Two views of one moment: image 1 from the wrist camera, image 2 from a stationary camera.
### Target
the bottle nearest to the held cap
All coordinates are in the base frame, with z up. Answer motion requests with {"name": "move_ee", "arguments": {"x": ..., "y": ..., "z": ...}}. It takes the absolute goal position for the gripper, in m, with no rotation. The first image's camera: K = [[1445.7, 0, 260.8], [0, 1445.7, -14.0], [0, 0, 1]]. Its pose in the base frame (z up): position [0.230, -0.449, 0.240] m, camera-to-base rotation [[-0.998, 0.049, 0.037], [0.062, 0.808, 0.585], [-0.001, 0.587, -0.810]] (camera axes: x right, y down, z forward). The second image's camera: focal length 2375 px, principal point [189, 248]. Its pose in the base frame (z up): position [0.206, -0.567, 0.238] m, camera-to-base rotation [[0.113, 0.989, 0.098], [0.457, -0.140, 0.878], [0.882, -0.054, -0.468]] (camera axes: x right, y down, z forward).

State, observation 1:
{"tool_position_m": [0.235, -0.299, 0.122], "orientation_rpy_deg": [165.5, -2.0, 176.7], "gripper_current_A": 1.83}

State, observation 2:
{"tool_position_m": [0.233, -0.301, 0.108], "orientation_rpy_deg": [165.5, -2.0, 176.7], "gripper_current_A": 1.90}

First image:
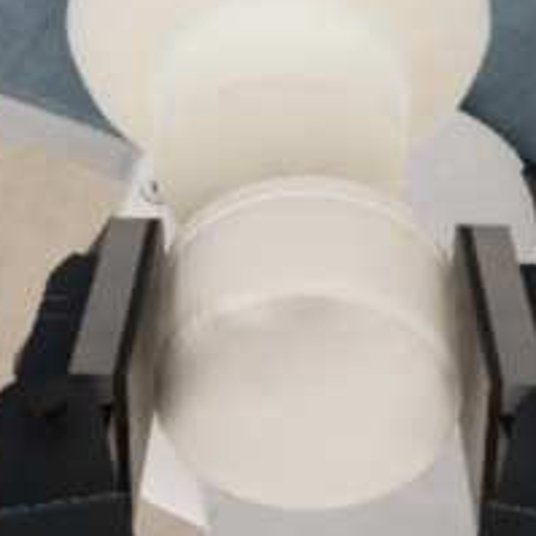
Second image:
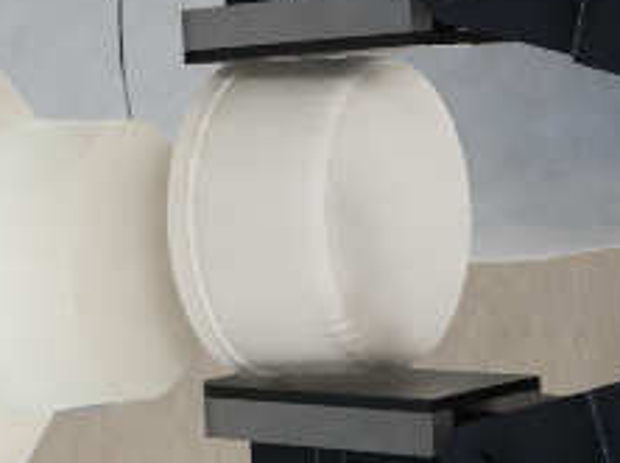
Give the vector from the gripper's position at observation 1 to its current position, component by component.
[-0.002, -0.002, -0.014]

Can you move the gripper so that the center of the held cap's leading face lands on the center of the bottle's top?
{"name": "move_ee", "arguments": {"x": 0.236, "y": -0.314, "z": 0.098}}
